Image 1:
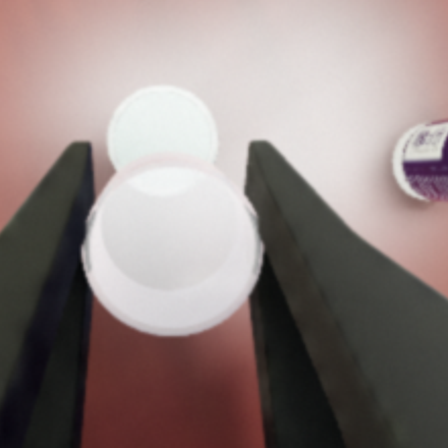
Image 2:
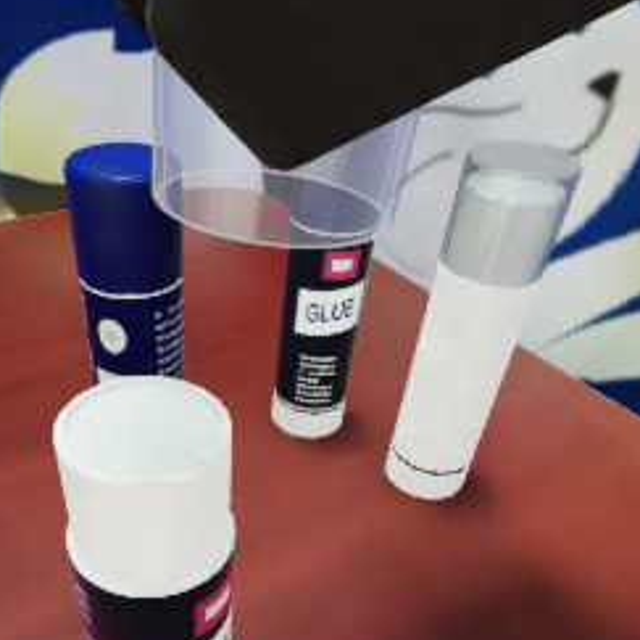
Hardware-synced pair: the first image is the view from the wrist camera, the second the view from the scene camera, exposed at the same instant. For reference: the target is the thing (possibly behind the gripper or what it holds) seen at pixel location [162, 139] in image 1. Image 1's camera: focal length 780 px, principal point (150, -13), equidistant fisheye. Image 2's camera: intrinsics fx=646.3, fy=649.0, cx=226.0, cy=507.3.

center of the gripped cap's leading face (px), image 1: (169, 224)
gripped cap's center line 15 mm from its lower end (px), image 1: (171, 239)
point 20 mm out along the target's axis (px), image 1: (160, 136)
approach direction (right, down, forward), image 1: [0.03, 0.23, 0.97]
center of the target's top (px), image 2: (143, 424)
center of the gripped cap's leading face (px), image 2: (272, 203)
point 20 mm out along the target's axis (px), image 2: (131, 269)
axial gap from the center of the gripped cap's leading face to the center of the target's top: 25.3 mm
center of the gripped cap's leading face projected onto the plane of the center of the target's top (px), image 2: (257, 403)
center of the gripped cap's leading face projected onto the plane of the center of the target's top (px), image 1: (170, 215)
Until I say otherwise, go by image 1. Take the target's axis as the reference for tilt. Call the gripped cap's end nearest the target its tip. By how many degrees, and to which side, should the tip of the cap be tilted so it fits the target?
1.9° to the right
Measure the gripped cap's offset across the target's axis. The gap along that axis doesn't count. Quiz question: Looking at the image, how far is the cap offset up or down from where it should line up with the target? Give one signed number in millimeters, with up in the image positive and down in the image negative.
-15.3 mm
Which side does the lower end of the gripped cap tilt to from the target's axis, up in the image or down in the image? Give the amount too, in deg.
4.2° up
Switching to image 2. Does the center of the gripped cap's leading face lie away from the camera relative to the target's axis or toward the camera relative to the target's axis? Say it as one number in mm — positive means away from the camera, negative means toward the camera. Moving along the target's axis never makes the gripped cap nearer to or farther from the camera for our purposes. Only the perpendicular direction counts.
4.5
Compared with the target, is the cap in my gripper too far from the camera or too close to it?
It's too far from the camera.
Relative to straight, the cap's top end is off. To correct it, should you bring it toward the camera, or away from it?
toward
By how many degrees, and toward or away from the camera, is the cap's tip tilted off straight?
2.6 degrees, toward the camera.
